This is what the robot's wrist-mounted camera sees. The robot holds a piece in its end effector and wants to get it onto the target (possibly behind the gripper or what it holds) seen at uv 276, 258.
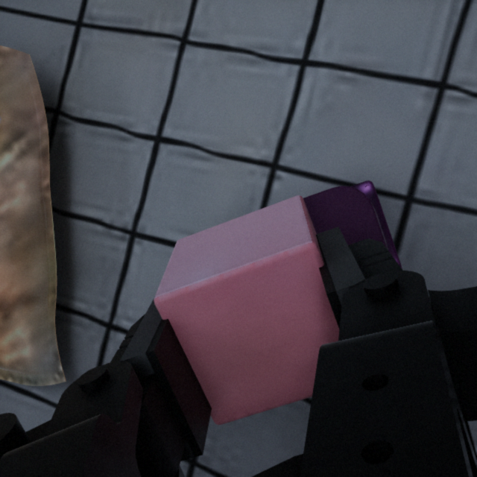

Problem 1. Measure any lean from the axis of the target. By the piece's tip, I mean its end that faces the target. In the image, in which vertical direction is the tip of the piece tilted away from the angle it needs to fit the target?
Up
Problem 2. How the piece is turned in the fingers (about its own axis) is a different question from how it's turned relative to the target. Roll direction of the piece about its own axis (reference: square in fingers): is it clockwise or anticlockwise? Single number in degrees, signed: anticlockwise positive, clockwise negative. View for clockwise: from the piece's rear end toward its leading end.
1
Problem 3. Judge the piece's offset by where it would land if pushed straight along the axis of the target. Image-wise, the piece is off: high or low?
Low
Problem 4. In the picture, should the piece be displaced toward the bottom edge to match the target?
No
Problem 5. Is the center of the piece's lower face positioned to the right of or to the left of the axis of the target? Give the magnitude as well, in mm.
0 mm
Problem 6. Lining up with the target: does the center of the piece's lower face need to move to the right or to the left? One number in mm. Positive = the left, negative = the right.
0
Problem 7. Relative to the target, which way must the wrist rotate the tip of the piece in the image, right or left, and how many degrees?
Right, 14 degrees
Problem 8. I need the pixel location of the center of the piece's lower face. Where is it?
(260, 273)
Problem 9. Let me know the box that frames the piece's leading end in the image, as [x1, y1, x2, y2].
[175, 192, 343, 344]
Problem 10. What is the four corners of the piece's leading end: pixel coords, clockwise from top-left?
(175, 239), (301, 192), (343, 305), (224, 344)
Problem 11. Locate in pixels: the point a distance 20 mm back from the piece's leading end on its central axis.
(261, 310)
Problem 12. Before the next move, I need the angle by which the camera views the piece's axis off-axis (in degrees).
24
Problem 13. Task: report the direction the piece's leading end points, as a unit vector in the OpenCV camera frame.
[0.03, -0.35, 0.94]
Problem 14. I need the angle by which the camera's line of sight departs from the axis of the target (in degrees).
13
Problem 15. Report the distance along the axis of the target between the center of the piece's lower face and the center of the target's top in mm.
Hard to tell from nearly end-on: probably 6 to 22 mm. A look from the side would settle it.
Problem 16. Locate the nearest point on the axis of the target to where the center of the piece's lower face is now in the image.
(260, 260)
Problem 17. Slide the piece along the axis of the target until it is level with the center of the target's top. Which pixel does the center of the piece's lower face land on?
(276, 269)
